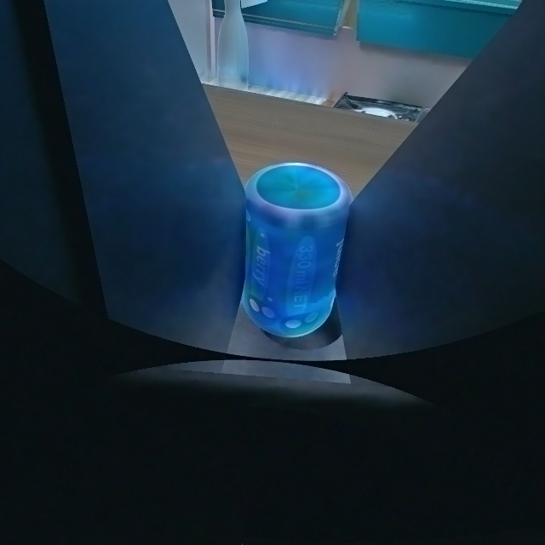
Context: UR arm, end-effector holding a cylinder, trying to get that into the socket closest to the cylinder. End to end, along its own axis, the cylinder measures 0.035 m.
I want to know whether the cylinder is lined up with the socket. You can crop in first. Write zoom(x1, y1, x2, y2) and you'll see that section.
zoom(180, 90, 490, 400)
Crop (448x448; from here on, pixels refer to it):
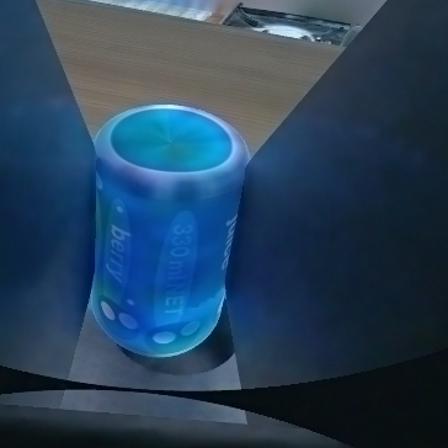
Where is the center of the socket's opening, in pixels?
(175, 323)
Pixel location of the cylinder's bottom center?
(155, 312)
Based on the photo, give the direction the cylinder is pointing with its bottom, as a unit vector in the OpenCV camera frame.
[-0.05, 0.72, 0.69]
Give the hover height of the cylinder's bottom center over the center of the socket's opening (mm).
1.8
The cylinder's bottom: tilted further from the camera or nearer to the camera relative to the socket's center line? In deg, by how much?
5.4° further
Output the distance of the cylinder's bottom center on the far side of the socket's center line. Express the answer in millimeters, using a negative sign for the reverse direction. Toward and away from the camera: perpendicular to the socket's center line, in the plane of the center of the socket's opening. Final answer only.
0.1
